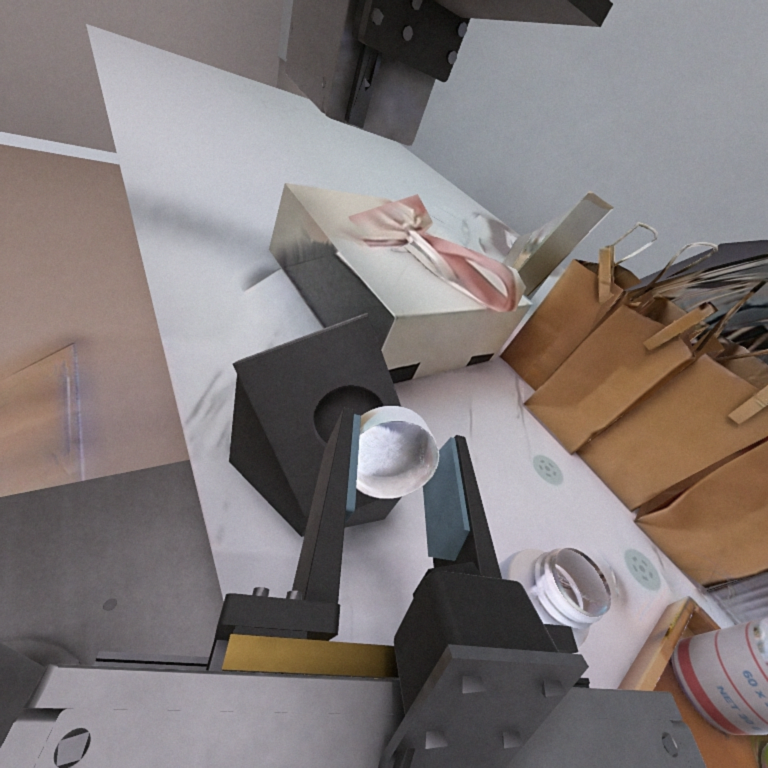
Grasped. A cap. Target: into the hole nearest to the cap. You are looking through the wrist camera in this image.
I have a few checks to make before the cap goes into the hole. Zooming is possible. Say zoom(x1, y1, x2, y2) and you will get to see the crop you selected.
zoom(300, 300, 530, 530)
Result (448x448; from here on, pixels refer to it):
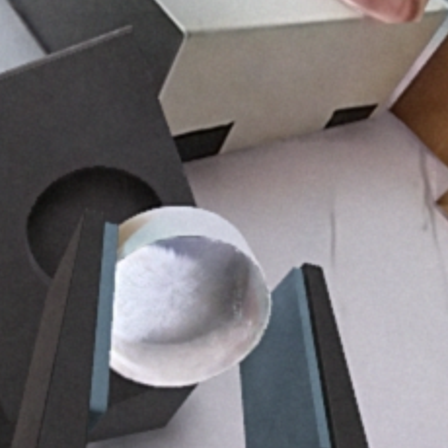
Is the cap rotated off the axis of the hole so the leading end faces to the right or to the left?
right
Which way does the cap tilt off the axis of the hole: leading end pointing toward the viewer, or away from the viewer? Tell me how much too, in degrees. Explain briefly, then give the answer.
Leading end at (171, 278)
10 mm back along its center line: (177, 304)
If it were straight, that would be at (178, 295)
The difference has a component of 9.0 px away from the viewer
At about 4.28 px/mm, that's 9.0 / 4.28 = 2.1 mm
Its back end leans asin(2.1 / 10) = 12° that way, so its leading end points toward the viewer
Answer: toward, 12°
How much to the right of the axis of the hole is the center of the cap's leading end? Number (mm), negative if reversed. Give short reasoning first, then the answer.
Leading end at (171, 278), hole at (98, 236)
Gap along the axis ≈ 38.1 mm
Pushed straight in, it lands at (149, 227)
Its miss has a component of 51.8 px to the right
Scale that way ≈ 3.58 px/mm
Offset = 51.8 / 3.58 = 14.5 mm
Answer: 14.5
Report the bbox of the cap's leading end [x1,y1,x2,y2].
[88, 205, 252, 344]
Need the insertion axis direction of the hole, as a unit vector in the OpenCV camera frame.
[-0.15, -0.21, 0.97]
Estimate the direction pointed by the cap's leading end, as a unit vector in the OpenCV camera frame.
[-0.13, -0.43, 0.90]
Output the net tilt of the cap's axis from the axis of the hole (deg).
13°
